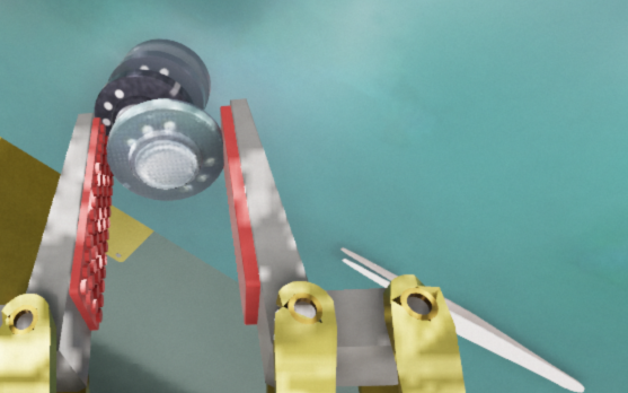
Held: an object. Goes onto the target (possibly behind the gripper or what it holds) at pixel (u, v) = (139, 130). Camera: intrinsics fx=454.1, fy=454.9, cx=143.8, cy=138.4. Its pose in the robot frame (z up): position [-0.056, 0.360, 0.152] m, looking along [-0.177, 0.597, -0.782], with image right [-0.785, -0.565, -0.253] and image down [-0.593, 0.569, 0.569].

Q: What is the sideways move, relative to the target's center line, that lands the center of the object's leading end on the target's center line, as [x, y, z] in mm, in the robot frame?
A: [7.8, 8.5, 0.0]

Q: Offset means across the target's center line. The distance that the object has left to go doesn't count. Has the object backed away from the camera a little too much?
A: No

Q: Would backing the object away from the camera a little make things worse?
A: No

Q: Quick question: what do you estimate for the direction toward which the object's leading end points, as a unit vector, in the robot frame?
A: [0.16, 0.11, -0.98]

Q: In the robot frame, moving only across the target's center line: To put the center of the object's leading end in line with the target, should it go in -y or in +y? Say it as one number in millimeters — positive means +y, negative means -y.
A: +8.5

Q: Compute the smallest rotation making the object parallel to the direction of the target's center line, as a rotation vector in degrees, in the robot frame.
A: [-6, 9, 0]

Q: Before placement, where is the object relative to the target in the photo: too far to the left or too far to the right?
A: It's too far to the right.

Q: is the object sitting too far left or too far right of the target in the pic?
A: too far right

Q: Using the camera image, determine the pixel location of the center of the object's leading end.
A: [165, 147]

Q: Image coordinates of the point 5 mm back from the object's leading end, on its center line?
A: [165, 157]

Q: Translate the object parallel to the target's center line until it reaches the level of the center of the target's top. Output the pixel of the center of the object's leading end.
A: [172, 129]
